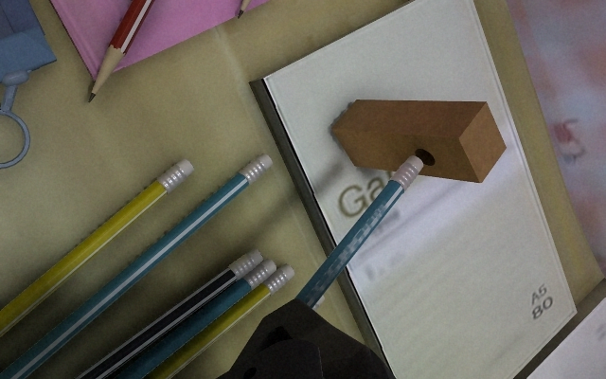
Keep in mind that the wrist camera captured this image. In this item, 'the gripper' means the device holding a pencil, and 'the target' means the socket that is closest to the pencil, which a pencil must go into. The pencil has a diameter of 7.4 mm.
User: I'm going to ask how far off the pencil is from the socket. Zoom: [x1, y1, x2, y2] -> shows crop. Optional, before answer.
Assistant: [350, 110, 470, 230]
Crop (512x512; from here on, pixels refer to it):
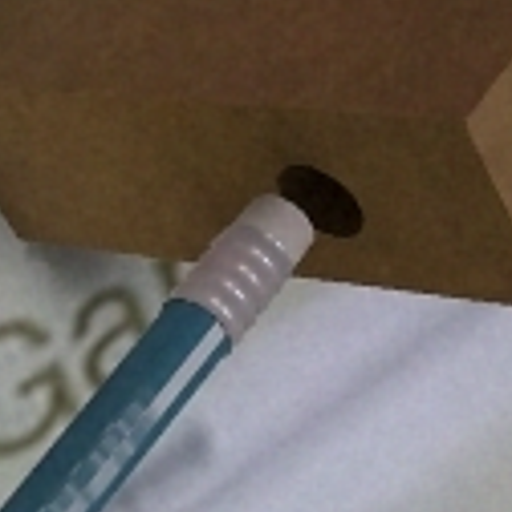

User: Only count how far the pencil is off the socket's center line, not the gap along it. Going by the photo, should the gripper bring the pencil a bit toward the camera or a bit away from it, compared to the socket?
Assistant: A bit away from the camera, 1.5 mm.

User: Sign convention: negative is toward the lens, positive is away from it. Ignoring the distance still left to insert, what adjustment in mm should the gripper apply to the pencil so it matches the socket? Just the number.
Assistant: 1.5

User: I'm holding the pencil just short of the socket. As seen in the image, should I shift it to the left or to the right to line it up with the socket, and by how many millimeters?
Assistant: To the right, 1.5 mm

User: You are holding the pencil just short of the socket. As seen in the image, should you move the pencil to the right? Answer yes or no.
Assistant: Yes

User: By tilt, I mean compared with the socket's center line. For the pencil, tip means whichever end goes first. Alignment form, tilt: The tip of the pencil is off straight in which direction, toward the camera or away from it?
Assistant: The tip is off straight by 5° away from the camera.

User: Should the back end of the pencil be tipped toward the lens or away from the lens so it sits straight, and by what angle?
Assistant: Away from the lens, 5°
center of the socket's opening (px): x=320, y=201
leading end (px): x=285, y=218
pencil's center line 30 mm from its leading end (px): x=103, y=444
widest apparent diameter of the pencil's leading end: 73 px
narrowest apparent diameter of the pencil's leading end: 43 px
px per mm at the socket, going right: 11.1
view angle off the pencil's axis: 54°
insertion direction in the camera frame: [0.60, -0.70, 0.38]
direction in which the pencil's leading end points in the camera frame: [0.59, -0.66, 0.46]
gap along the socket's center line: 4.6 mm
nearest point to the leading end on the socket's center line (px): x=293, y=235
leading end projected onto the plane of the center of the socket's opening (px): x=312, y=184
